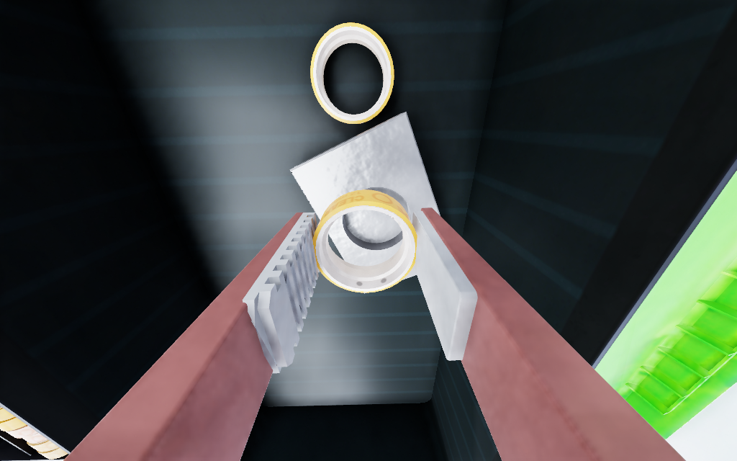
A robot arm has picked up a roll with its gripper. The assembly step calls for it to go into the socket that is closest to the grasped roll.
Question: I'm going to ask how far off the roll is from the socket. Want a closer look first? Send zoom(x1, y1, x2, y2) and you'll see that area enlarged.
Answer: zoom(280, 70, 500, 290)
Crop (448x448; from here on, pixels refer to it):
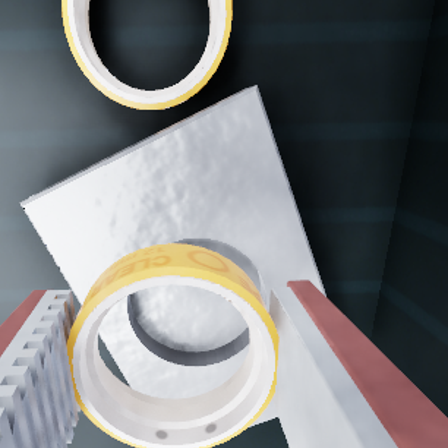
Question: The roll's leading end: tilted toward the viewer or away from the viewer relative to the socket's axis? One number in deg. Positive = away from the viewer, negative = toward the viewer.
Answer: 0
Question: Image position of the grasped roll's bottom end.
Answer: (173, 333)
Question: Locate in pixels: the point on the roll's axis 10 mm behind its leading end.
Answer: (174, 360)
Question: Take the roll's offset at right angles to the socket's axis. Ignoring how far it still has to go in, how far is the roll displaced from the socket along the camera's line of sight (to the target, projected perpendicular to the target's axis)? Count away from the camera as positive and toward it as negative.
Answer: -8 mm
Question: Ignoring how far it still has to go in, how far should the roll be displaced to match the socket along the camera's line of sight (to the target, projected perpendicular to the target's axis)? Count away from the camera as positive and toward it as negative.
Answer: +8 mm
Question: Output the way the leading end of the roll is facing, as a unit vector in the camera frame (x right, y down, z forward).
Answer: [-0.02, -0.44, 0.90]
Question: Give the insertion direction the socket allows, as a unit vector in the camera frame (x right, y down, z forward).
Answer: [-0.01, -0.44, 0.90]
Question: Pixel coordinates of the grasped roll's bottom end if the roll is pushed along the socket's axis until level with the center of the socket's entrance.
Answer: (174, 276)
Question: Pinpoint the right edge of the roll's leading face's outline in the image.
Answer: (266, 327)
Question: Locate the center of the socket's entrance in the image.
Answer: (196, 306)
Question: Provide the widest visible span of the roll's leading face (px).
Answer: 186
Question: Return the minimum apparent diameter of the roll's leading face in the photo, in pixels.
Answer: 165
